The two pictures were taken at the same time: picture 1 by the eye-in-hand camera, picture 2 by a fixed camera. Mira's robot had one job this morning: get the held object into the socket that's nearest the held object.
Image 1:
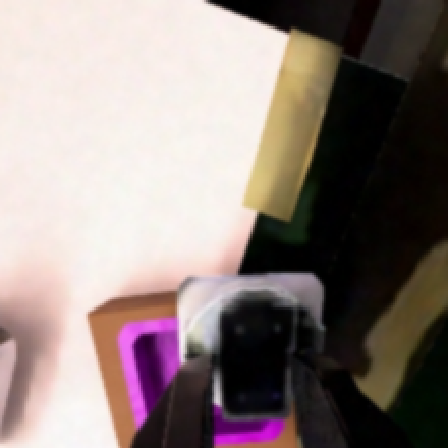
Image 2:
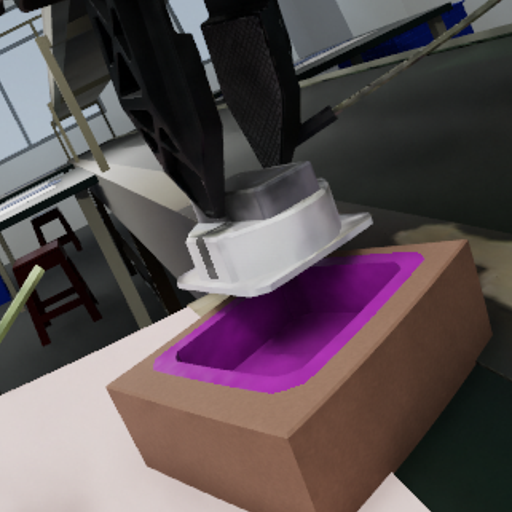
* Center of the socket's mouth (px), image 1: [203, 384]
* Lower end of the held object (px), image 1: [248, 337]
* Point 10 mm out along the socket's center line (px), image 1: [200, 395]
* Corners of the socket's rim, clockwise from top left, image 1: [129, 334], [261, 319], [272, 430], [151, 440]
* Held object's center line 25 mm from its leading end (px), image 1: [256, 365]
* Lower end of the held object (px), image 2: [275, 258]
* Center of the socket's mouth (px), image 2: [287, 313]
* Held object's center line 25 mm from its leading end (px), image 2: [247, 182]
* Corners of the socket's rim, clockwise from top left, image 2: [165, 359], [284, 268], [409, 260], [289, 380]
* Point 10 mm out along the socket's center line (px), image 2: [273, 280]
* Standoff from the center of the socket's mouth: 6.3 mm
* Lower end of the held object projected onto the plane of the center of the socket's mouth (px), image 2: [283, 276]
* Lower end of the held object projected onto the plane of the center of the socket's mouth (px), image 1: [248, 332]

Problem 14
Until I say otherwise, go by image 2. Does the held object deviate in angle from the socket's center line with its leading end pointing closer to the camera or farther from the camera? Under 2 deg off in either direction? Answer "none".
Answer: none

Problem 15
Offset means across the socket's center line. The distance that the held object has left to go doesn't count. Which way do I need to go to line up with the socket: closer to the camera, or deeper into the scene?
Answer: Closer to the camera.

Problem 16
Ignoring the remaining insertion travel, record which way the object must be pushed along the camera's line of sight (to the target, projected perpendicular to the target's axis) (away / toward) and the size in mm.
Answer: Toward, 28.5 mm

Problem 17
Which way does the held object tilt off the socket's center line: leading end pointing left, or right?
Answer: Left

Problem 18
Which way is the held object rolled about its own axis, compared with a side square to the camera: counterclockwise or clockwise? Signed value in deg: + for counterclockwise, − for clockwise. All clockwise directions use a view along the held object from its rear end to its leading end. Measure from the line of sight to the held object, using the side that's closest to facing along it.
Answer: 35

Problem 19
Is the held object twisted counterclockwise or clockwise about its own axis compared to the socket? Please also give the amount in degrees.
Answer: 6 deg clockwise

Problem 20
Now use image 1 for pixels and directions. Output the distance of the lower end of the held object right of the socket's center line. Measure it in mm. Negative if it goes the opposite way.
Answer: 16.7

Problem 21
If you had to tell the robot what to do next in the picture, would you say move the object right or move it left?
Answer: I'd say move it left.
